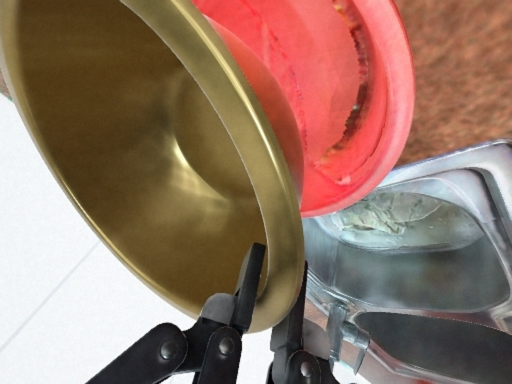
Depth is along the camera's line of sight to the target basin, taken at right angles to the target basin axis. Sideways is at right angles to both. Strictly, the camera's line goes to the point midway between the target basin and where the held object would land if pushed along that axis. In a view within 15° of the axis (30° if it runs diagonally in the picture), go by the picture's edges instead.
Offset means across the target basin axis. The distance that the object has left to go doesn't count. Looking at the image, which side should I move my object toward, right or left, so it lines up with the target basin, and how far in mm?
Right, 2 mm
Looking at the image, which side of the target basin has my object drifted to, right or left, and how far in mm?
Left, 2 mm
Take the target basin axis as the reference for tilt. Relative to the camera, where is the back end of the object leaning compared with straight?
Toward the camera
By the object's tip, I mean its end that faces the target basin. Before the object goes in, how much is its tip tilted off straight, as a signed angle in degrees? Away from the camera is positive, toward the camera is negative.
+5°
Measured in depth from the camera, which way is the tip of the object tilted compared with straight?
Away from the camera
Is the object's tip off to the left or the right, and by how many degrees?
The right, 16°
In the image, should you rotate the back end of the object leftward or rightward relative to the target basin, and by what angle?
Rightward, 16°
